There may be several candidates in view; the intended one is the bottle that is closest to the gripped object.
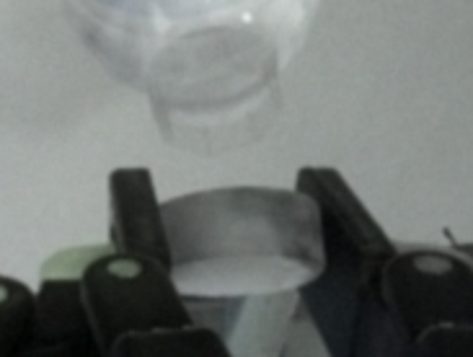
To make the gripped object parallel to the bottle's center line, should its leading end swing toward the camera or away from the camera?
away

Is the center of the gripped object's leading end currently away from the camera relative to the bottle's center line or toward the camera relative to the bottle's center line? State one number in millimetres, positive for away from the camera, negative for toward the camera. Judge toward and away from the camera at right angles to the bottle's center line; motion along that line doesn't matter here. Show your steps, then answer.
Leading end at x=230, y=211, bottle at x=218, y=111
Gap along the axis ≈ 20.2 mm
Pushed straight on, it lands at x=215, y=129
Its miss has a component of 17.2 px away from the camera
Scale that way ≈ 3.84 px/mm
Offset = 17.2 / 3.84 = 4.5 mm
Answer: 4.5
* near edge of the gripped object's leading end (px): x=221, y=185
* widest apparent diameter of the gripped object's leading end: 175 px
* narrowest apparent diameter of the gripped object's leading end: 49 px
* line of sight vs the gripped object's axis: 73 degrees
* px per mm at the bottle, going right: 5.6
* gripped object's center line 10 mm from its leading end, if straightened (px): x=238, y=257
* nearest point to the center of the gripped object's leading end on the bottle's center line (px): x=233, y=194
